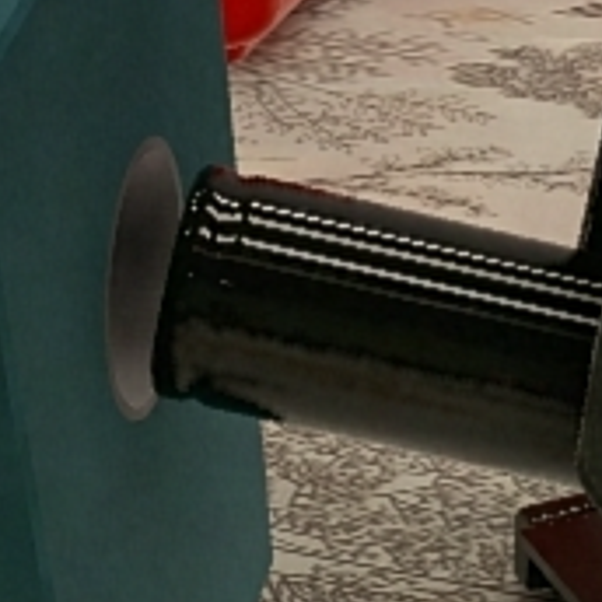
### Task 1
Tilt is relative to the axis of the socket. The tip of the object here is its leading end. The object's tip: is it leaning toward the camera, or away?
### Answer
toward
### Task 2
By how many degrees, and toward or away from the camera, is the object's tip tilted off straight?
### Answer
12 degrees, toward the camera.
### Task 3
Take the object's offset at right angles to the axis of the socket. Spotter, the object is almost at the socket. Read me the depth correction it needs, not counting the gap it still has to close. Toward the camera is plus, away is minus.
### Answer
-7 mm
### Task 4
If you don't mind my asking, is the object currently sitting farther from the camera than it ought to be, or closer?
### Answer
closer
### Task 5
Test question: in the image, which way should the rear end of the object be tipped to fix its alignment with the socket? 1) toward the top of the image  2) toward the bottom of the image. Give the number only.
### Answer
1
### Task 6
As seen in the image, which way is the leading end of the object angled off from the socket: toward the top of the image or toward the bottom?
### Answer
top
